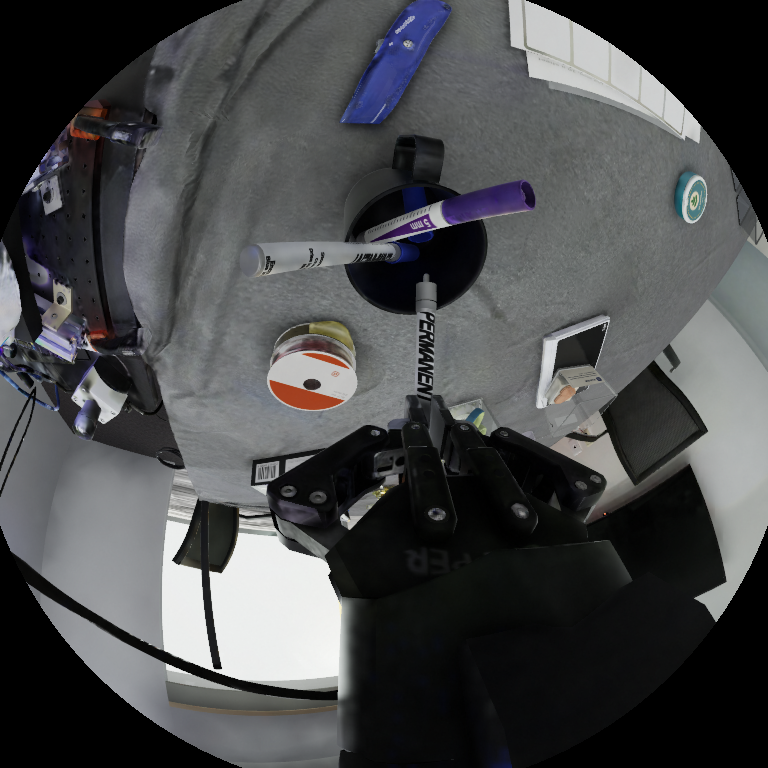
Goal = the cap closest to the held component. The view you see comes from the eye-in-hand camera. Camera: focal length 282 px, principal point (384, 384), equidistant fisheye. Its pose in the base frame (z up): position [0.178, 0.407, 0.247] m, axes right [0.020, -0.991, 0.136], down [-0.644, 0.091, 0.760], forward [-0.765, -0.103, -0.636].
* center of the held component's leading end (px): (426, 273)
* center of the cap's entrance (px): (420, 237)
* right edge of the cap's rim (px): (431, 235)
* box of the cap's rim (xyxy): [410, 231, 431, 241]
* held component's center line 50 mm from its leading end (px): (425, 351)
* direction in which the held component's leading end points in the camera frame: [0.04, -1.00, -0.03]
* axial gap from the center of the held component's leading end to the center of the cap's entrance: 26.1 mm
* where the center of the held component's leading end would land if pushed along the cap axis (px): (421, 238)
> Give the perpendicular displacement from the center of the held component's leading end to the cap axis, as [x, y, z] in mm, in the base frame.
[1.1, 0.7, 1.0]
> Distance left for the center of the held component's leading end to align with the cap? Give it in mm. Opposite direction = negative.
0.2
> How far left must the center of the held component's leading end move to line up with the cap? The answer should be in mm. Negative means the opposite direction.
0.2
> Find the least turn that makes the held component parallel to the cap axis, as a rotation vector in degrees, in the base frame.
[5, 1, 5]
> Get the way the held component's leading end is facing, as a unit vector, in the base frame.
[0.67, -0.13, -0.74]
